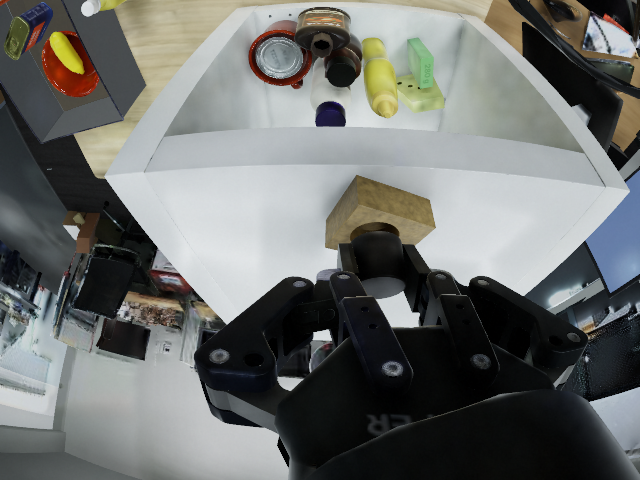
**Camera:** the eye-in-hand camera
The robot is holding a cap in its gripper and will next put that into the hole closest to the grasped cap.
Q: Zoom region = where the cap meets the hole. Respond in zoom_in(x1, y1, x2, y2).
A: zoom_in(300, 150, 440, 290)
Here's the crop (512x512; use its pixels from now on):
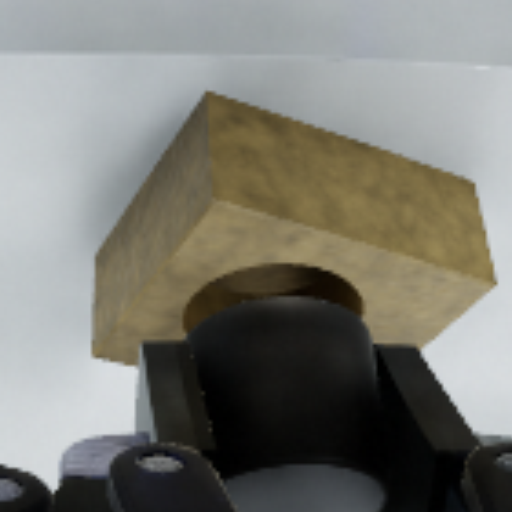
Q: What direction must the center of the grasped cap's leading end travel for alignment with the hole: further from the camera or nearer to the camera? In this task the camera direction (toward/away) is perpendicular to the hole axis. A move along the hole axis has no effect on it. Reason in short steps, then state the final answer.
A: Leading end at x=274, y=352, hole at x=273, y=318
Gap along the axis ≈ 15.5 mm
Pushed straight in, it lands at x=268, y=270
Its miss has a component of 48.2 px nearer to the camera
Scale that way ≈ 3.41 px/mm
Offset = 48.2 / 3.41 = 14.1 mm
=> Further
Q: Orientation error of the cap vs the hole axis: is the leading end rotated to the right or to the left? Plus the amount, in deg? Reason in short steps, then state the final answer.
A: Leading end at x=274, y=352
20 mm back along its center line: x=285, y=468
If it were straight, that would be at x=282, y=469
The difference has a component of 2.7 px to the right
At about 6.89 px/mm, that's 2.7 / 6.89 = 0.4 mm
Its tail end leans asin(0.4 / 20) = 1° that way, so its leading end points to the left
=> Left, 1°
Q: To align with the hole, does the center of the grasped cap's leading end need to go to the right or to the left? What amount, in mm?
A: Right, 0.1 mm
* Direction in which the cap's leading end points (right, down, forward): [0.02, -0.83, 0.56]
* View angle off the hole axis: 57°
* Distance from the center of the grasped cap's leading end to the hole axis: 14.1 mm
